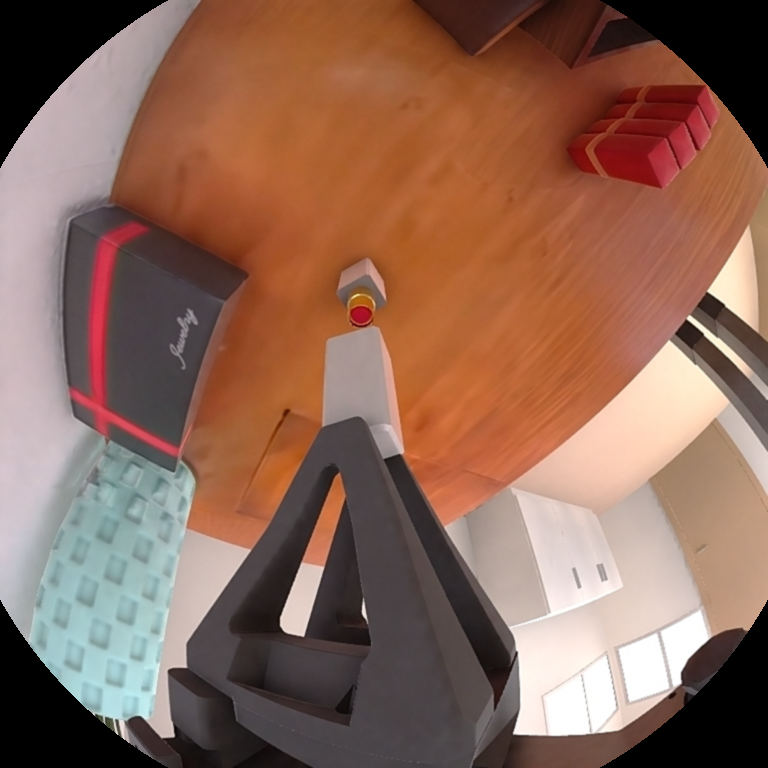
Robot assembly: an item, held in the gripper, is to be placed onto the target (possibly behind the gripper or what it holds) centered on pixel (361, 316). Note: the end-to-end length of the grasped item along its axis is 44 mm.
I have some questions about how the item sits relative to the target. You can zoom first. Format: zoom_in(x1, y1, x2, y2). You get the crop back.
zoom_in(270, 270, 470, 470)
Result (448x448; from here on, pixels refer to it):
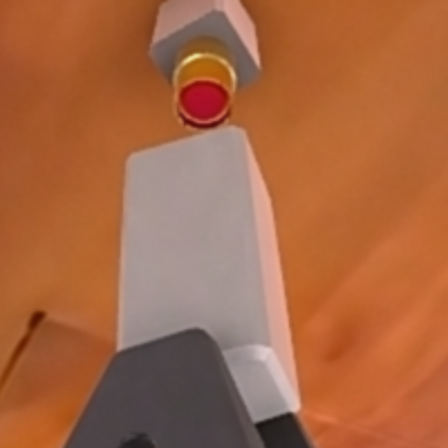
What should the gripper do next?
Tilt the item's tail end 3° to the left and 11° toward the viewer, pivoting on its leading end. Then slide it straight on.
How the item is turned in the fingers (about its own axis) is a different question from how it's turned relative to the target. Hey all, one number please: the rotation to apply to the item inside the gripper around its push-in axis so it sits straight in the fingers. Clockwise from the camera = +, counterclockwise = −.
-13°
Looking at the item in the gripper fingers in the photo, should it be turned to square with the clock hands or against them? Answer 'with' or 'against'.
against
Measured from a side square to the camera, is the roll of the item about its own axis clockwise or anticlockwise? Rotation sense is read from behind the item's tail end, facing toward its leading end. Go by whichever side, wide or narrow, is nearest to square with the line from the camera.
Anticlockwise
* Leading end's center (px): (200, 182)
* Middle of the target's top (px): (203, 105)
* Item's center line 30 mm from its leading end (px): (208, 321)
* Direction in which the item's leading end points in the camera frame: [-0.09, -0.77, 0.64]
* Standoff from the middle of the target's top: 30.8 mm
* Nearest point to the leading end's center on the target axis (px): (201, 182)
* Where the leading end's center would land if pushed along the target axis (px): (203, 105)
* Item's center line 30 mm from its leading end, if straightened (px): (198, 297)
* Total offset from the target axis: 0.2 mm
